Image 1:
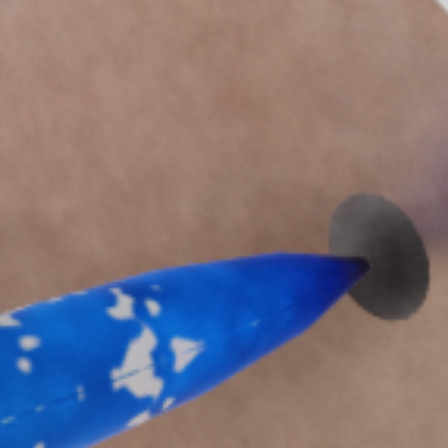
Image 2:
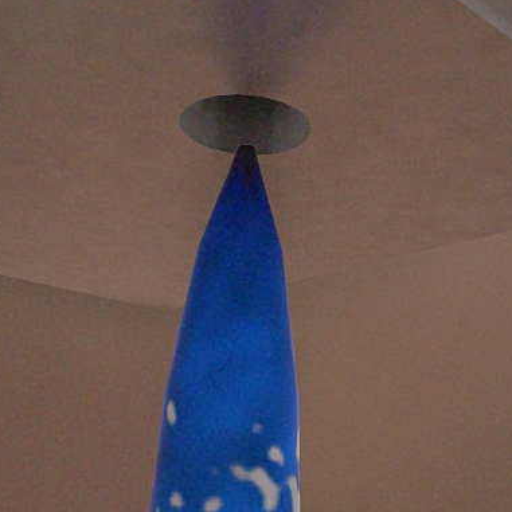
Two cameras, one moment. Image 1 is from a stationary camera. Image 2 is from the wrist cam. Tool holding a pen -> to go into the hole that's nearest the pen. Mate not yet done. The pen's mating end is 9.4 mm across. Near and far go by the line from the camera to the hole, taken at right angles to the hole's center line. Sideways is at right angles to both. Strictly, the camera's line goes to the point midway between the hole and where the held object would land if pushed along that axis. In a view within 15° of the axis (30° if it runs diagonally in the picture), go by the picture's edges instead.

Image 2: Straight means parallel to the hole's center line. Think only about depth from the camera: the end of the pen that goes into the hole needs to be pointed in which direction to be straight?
Toward the camera
